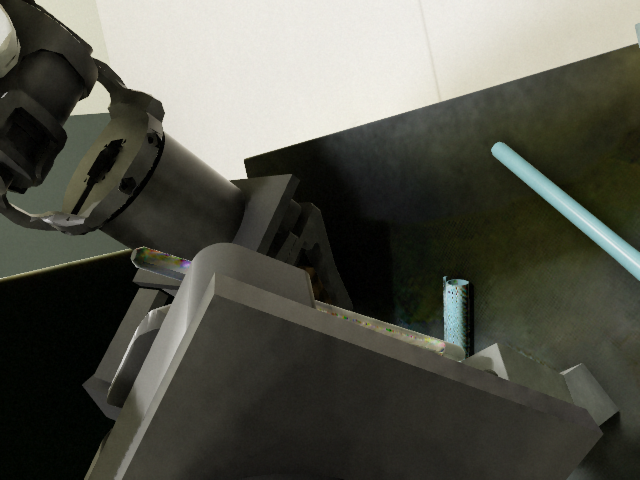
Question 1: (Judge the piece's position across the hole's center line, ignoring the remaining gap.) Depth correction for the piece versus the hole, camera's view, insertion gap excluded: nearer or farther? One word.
nearer

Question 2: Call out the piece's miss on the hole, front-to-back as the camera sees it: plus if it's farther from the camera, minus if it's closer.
+2.3 mm

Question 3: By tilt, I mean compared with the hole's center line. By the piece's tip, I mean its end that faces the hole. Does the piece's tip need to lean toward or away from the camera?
It needs to lean away from the camera.

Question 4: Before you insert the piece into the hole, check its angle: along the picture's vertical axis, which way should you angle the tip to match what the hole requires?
Down

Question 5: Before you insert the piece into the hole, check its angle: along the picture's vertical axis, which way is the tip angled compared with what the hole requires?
Up

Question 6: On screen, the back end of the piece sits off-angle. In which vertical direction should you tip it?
Up

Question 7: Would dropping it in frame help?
Yes

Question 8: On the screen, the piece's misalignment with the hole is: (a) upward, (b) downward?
(a) upward

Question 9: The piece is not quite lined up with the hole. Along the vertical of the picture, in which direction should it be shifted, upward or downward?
Downward
